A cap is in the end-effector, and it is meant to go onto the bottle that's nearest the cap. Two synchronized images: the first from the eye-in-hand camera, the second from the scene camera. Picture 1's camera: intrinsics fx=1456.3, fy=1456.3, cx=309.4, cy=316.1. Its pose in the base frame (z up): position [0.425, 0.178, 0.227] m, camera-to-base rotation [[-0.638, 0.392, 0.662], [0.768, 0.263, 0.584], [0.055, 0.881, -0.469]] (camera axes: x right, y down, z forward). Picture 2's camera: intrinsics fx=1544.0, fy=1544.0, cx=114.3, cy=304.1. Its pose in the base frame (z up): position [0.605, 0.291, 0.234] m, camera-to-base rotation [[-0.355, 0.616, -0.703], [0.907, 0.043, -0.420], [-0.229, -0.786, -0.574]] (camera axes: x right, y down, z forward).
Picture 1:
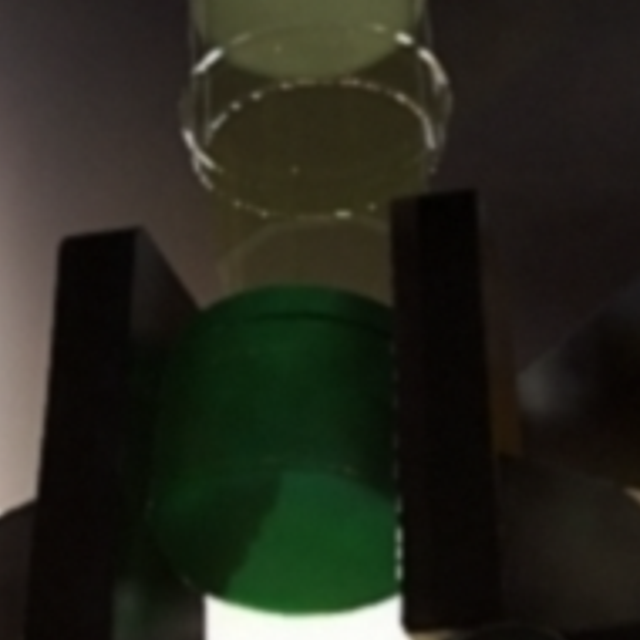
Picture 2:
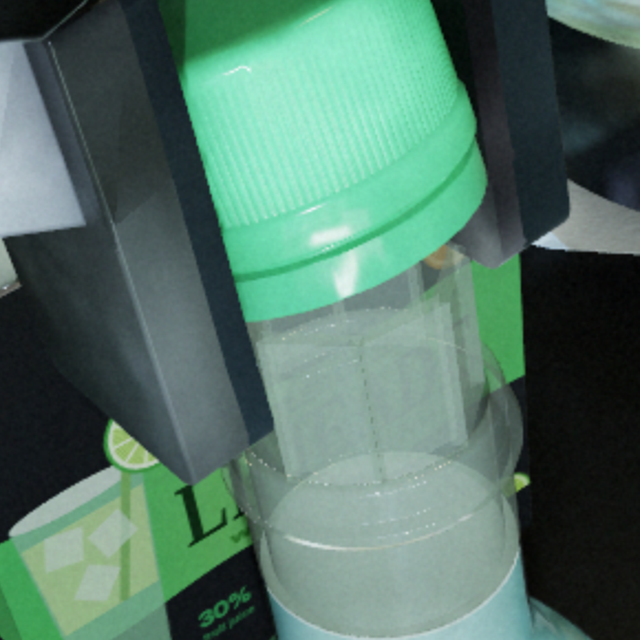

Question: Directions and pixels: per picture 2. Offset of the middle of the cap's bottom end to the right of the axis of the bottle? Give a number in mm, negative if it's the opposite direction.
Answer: -0.6
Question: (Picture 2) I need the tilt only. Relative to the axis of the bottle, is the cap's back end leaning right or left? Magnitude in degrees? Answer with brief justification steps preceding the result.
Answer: Leading end at (321,229)
10 mm back along its center line: (273,110)
If it were straight, that would be at (299,113)
The difference has a component of 24.9 px left
At about 14.28 px/mm, that's 24.9 / 14.28 = 1.7 mm
Its back end leans asin(1.7 / 10) = 10° that way, so its leading end points right
=> 10° left
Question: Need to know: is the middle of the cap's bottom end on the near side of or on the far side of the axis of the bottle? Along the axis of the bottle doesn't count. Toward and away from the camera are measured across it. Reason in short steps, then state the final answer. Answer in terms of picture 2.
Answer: Picture 2: leading end at (321,229), bottle at (336,267)
Picture 1: leading end at (305,375), bottle at (327,273)
Let g be the gap along the axis, d the offset away from picture 2's camera, and s the offset to the right in picture 2
s ≈ -0.6 mm
In picture 2 it looks 2.9 mm out along the axis: 0.81 g + 0.58 d = 2.9
In picture 1 it looks 9.1 mm out along the axis: 0.87 g - 0.46 d + 0.18 s = 9.1
Solving: g = 7.6 mm, d = -5.6 mm
=> near side
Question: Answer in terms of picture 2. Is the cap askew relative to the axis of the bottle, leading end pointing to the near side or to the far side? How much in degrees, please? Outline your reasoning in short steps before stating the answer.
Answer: If it were straight, the cap would be seen about 56° from end-on
It's seen about 67° from end-on
Its back end leans 67 - 56 = 11° to the far side, so its leading end points to the near side
=> 11° to the near side
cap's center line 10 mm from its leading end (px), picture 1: (298,464)
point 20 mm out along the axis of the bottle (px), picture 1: (341,479)
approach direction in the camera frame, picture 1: [-0.05, -0.88, 0.47]
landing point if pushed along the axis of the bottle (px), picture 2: (336,311)
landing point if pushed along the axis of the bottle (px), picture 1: (300,302)
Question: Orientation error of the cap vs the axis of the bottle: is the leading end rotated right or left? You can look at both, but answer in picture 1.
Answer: right
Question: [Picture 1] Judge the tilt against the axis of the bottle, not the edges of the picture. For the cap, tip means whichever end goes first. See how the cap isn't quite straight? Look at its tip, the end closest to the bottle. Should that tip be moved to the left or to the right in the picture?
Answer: Left
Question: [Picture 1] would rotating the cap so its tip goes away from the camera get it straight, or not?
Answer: no
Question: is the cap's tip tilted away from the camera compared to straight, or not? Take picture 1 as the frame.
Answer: yes
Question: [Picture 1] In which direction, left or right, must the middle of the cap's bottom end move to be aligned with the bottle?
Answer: right
